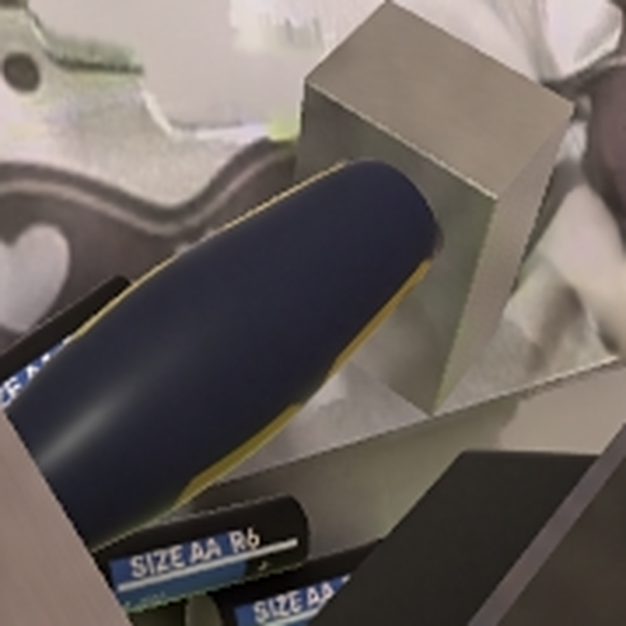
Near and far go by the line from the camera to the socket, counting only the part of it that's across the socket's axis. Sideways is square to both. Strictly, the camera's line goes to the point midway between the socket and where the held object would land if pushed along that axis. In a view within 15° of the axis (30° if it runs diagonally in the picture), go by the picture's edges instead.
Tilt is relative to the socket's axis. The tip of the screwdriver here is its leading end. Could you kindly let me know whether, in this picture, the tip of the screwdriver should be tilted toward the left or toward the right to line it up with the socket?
The tip should be tilted toward the left.

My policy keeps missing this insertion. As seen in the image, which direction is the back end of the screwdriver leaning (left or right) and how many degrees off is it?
Left, 9 degrees

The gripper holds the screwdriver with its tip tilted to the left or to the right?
The tip is tilted to the right.

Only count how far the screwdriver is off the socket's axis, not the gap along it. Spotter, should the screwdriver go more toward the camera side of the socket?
No

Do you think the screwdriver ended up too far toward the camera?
Yes

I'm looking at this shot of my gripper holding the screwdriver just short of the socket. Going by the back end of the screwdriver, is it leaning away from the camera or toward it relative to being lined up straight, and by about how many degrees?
Toward the camera, 2°

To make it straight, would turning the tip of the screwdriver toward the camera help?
Yes

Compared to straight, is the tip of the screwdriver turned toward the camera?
No

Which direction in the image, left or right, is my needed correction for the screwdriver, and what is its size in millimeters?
Left, 1.0 mm
